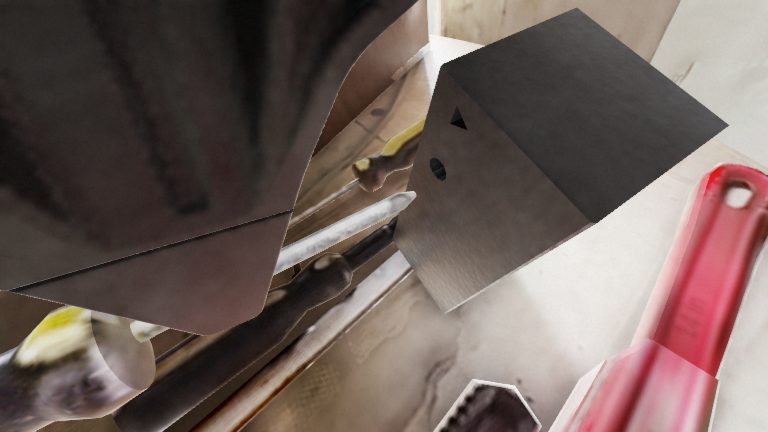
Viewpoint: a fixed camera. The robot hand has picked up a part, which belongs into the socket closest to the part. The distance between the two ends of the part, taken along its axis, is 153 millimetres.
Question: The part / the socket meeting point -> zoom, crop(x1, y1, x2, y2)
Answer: crop(320, 100, 500, 280)
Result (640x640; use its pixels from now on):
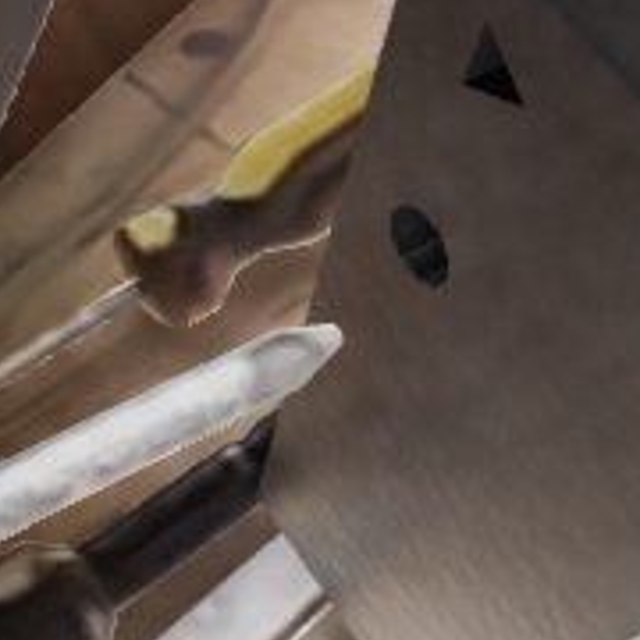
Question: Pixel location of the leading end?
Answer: [336, 335]
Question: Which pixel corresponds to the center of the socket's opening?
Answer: [418, 245]
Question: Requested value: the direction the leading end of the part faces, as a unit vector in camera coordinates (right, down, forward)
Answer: [0.84, -0.41, 0.35]
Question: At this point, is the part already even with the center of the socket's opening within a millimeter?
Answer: No
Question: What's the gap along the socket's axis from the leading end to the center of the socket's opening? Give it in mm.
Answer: 7.2 mm
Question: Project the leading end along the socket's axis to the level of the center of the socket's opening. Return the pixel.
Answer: [415, 291]
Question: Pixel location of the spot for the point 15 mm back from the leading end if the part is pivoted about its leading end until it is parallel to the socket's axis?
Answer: [158, 433]
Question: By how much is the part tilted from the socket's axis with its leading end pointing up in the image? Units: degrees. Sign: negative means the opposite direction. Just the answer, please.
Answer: -3
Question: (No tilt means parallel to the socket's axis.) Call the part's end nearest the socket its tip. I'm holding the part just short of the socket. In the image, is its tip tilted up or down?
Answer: Down
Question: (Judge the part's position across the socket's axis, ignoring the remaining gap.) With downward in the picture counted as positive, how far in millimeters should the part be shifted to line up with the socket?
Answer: -2.8 mm
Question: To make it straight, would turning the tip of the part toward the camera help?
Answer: Yes
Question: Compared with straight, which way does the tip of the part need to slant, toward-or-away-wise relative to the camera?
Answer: Toward the camera
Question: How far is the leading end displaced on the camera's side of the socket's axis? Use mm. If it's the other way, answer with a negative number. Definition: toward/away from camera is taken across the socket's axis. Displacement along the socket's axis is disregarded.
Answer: -3.6
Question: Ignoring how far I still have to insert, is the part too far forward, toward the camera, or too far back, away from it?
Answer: It's too far back.
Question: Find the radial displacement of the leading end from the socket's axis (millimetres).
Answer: 4.6 mm
